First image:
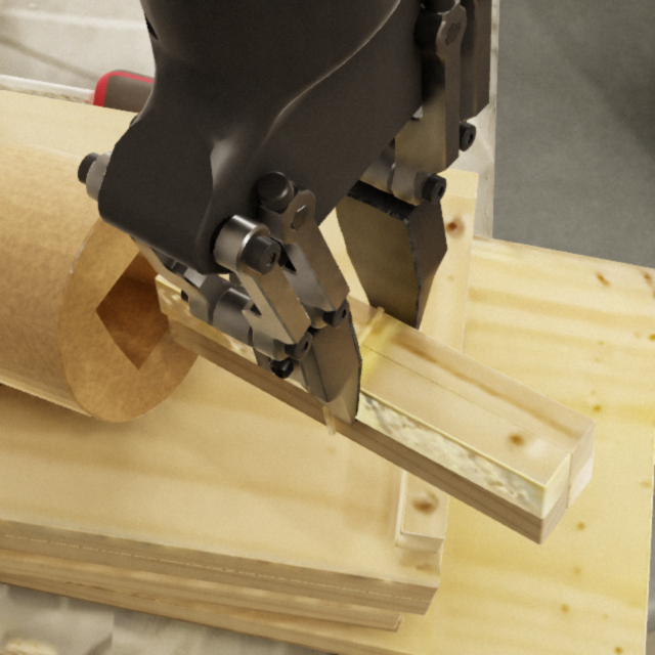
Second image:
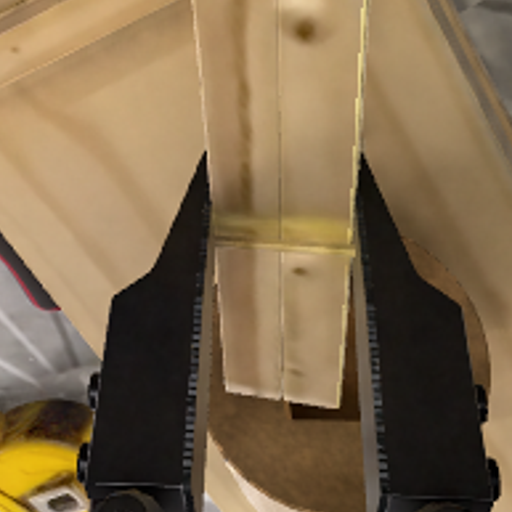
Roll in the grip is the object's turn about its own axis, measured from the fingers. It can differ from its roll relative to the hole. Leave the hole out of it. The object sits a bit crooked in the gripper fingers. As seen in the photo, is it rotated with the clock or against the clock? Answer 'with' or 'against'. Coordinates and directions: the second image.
with
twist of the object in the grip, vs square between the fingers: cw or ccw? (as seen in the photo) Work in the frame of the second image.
cw
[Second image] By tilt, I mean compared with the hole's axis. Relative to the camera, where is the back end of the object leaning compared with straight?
Away from the camera
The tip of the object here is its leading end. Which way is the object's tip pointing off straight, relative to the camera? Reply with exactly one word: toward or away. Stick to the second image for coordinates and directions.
toward
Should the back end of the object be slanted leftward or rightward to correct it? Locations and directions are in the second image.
It should be slanted leftward.
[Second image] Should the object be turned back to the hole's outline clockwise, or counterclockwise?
counterclockwise
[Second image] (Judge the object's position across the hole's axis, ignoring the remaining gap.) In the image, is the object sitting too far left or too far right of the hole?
Left
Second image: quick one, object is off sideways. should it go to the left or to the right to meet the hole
to the right
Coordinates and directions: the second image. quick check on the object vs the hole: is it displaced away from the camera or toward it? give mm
away from the camera, 2 mm
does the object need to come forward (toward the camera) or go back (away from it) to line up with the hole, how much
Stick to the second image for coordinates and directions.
forward, 2 mm
